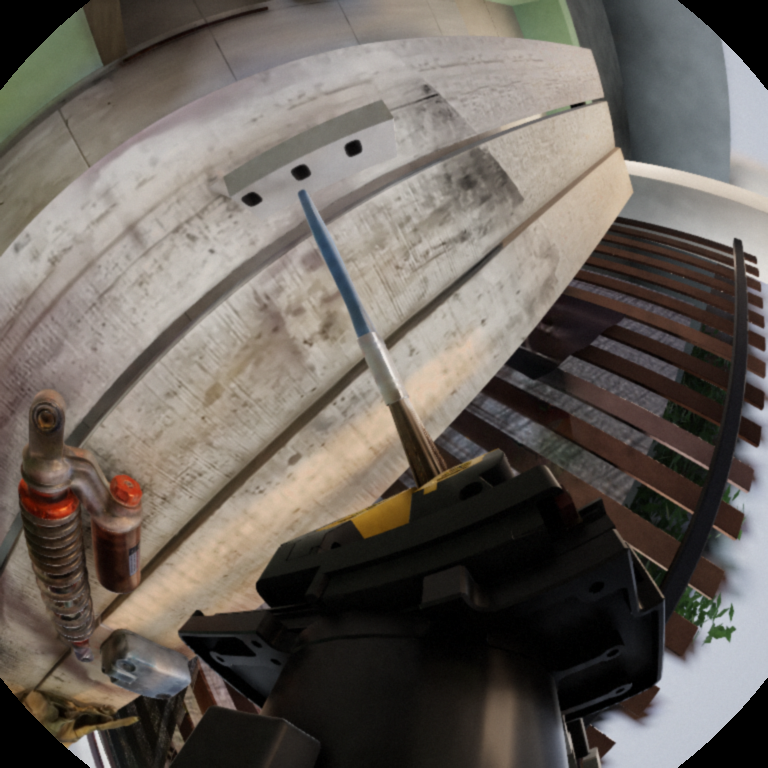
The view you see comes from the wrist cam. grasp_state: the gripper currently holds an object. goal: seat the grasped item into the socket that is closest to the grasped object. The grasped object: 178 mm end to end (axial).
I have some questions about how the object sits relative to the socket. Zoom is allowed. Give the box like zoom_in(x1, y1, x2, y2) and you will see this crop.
zoom_in(220, 150, 340, 270)
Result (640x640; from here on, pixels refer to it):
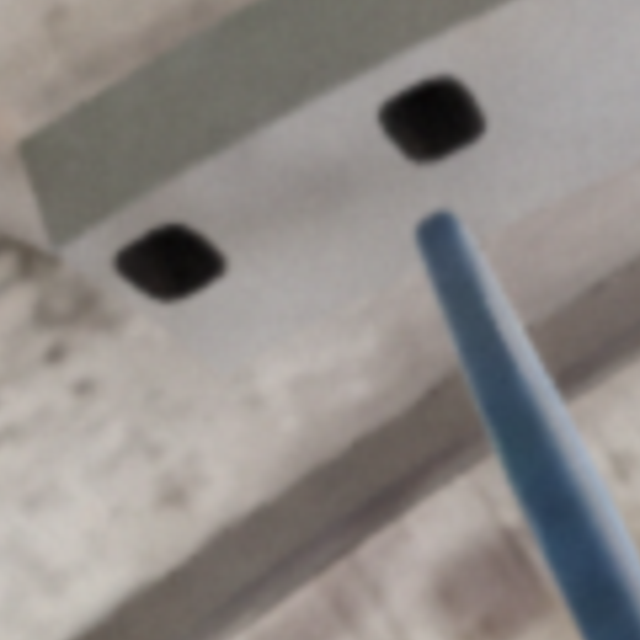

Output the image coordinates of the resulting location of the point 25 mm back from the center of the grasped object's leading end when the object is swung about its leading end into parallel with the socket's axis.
x=510, y=394

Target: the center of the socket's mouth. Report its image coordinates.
x=433, y=120

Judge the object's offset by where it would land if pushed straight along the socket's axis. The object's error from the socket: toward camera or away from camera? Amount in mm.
Away from camera, 5.9 mm.

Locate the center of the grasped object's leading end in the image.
x=433, y=217

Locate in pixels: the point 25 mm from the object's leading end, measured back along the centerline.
x=504, y=370

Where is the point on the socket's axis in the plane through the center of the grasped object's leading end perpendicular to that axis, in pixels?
x=459, y=178

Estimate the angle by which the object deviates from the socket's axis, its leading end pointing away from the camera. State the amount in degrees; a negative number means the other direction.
12

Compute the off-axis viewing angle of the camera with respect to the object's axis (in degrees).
47

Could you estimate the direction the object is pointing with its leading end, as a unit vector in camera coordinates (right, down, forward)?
[-0.41, -0.90, 0.11]
